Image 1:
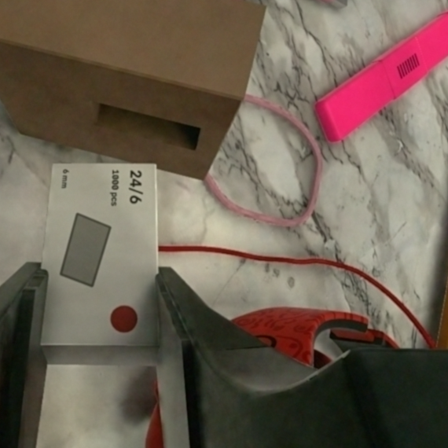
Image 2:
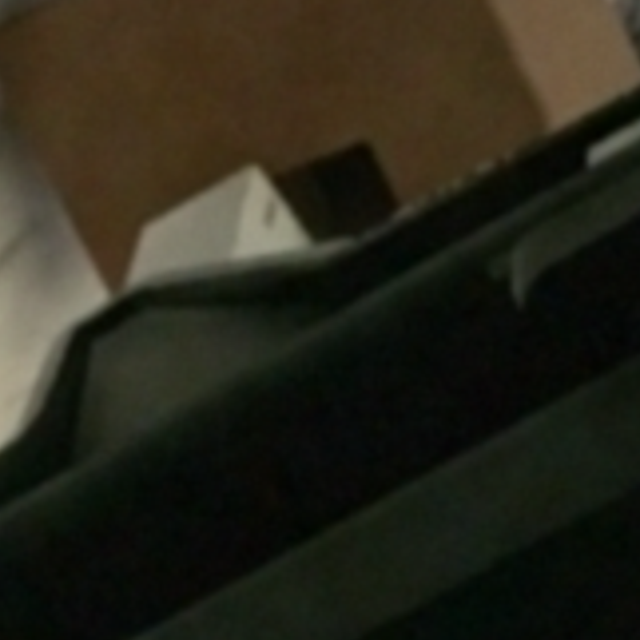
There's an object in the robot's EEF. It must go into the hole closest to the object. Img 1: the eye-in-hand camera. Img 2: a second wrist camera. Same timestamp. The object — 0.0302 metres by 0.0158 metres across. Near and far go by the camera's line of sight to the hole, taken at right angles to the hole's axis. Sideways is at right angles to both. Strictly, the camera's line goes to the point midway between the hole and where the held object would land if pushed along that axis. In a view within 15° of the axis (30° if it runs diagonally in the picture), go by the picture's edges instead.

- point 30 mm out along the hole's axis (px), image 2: (243, 389)
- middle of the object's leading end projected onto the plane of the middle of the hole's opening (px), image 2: (351, 229)
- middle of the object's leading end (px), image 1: (105, 178)
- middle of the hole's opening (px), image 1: (145, 126)
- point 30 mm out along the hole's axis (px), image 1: (119, 217)
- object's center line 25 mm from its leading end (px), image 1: (102, 251)
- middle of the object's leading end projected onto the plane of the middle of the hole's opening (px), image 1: (122, 118)
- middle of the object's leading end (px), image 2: (271, 293)
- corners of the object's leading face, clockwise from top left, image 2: (143, 226), (255, 162), (397, 359), (286, 416)
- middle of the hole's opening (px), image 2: (366, 284)
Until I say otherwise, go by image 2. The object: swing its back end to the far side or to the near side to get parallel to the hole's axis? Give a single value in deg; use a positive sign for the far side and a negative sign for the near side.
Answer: 17
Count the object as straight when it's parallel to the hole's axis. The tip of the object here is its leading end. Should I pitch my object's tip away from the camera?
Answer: No.
